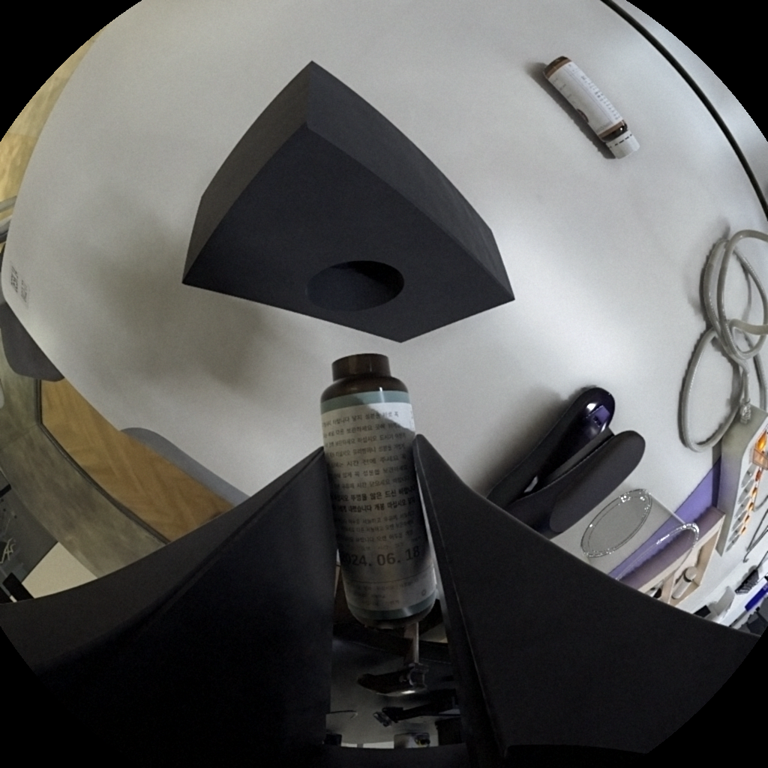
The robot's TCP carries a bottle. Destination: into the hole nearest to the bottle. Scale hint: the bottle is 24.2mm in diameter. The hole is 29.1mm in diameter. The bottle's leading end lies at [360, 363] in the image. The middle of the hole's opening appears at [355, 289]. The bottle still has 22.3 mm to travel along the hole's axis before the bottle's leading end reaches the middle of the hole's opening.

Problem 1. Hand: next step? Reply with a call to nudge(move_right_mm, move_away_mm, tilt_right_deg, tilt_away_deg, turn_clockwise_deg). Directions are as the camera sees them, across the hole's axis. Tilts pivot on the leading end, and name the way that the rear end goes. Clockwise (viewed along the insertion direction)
nudge(1.0, -1.7, 0, 1, 0)
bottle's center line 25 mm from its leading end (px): [371, 454]
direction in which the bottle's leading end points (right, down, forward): [-0.13, -0.97, 0.22]
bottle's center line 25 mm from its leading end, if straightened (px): [371, 454]
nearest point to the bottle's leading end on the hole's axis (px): [363, 361]
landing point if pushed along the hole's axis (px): [352, 292]
